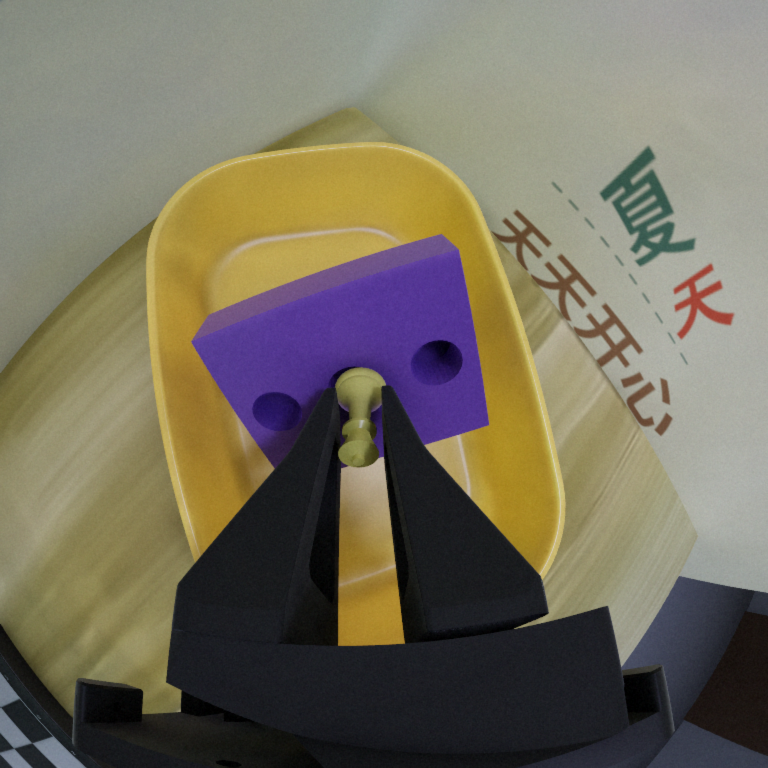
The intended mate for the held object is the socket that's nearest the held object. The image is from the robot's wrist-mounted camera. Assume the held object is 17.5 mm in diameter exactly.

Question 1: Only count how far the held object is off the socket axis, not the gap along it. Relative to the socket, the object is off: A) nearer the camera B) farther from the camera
A
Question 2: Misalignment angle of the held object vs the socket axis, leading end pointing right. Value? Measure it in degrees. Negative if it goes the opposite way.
3
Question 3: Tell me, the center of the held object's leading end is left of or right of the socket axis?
Right
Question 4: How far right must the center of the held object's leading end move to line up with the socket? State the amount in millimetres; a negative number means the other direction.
-2
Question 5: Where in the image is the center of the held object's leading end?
(360, 387)
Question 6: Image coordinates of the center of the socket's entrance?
(354, 388)
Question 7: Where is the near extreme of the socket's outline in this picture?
(352, 366)
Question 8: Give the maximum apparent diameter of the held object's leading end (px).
51 px
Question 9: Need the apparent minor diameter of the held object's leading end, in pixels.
41 px
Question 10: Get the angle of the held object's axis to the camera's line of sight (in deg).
37°
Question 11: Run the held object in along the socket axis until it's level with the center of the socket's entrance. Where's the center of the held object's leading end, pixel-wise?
(360, 384)
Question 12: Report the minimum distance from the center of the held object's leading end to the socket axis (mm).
3 mm
